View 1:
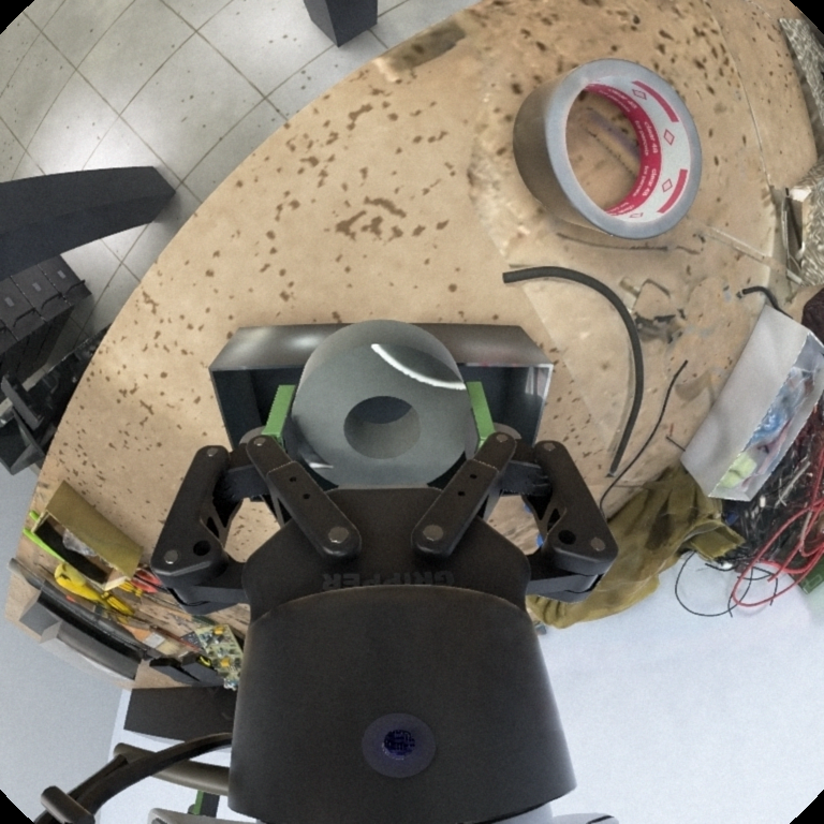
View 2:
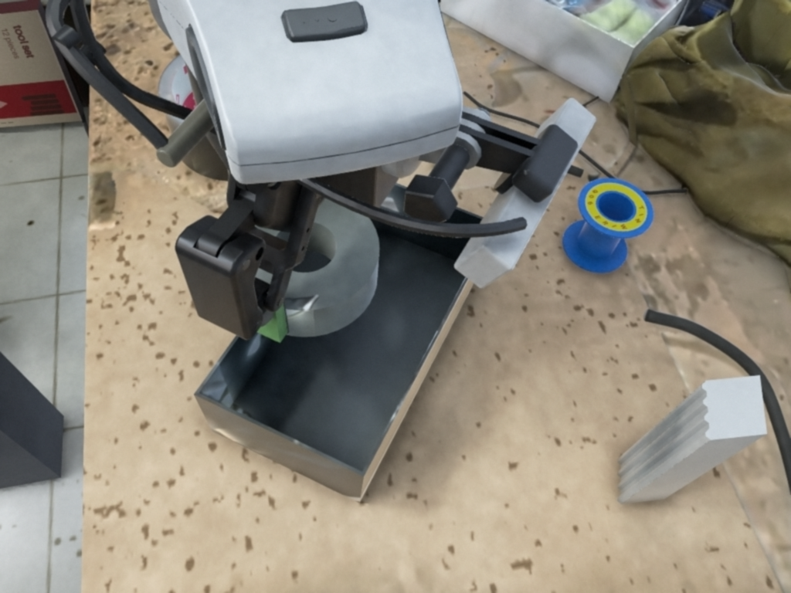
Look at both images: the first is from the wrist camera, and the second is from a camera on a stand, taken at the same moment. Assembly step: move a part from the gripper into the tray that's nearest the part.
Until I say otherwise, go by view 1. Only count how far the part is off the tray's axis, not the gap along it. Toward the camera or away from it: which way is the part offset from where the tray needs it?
Toward
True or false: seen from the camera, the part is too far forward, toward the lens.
True
